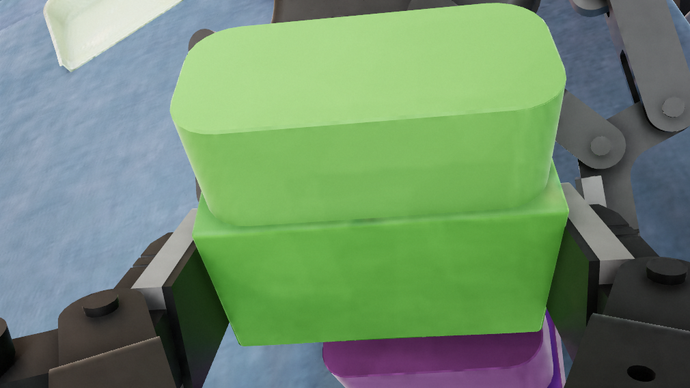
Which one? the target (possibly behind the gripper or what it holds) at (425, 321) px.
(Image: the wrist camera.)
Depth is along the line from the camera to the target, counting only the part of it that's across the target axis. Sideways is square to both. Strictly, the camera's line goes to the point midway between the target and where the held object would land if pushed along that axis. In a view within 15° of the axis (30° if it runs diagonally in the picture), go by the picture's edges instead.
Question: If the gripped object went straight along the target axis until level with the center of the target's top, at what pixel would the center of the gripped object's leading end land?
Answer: [420, 292]
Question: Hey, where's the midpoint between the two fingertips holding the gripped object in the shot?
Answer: [380, 239]
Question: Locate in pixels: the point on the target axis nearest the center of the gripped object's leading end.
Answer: [386, 255]
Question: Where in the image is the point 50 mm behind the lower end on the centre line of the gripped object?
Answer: [365, 52]
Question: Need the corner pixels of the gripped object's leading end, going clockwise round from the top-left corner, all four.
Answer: [267, 146], [493, 129], [541, 332], [239, 347]
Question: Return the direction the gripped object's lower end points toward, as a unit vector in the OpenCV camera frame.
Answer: [0.11, 0.68, 0.72]
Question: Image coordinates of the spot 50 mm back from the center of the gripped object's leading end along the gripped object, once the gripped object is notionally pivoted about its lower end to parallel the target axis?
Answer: [298, 73]
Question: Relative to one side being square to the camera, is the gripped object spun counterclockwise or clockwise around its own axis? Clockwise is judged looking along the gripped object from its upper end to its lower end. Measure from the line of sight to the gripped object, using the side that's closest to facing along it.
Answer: Clockwise
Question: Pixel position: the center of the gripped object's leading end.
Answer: [382, 224]
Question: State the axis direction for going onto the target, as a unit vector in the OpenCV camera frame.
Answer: [0.36, 0.61, 0.71]
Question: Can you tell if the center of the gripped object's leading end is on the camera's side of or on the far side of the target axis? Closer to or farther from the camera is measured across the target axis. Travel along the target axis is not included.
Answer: Far side
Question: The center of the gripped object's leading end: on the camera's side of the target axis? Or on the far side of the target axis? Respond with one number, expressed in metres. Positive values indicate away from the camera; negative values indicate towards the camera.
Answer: 0.0089
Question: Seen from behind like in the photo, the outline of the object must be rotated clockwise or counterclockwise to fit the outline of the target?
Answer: clockwise
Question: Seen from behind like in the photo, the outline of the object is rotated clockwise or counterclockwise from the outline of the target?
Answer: counterclockwise
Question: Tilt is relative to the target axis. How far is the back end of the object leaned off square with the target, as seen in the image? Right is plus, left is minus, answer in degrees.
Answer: 14.9°
